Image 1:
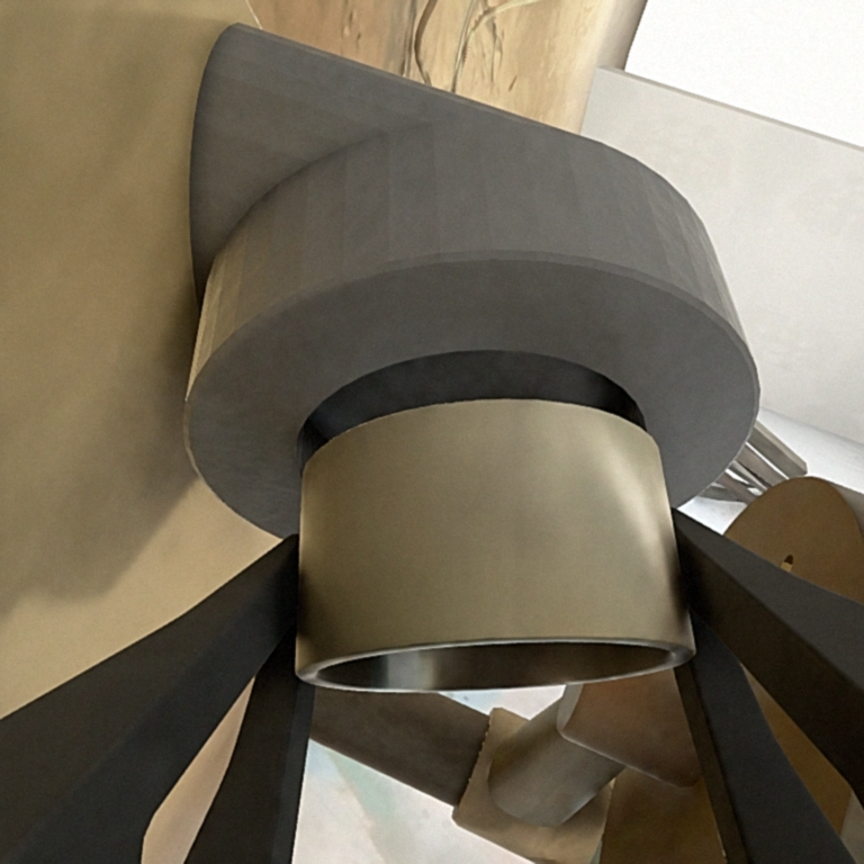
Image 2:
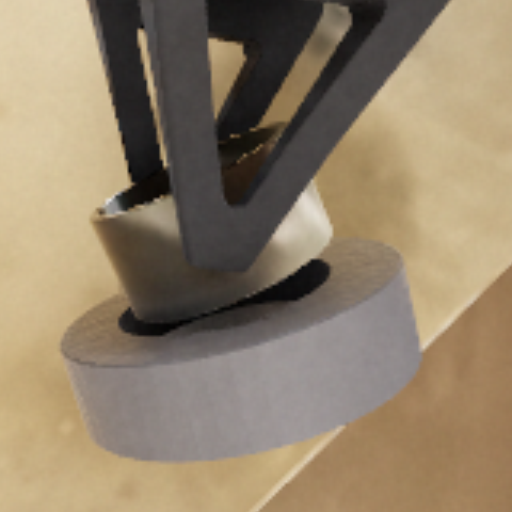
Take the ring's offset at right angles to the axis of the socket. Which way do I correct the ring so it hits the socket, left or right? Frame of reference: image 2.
left
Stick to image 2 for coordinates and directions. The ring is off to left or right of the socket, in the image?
Right
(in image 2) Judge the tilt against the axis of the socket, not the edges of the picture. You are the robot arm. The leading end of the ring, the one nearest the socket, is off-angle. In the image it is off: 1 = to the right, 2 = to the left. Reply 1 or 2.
1
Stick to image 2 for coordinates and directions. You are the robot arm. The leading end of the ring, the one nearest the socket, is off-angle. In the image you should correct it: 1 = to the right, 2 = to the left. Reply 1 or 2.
2
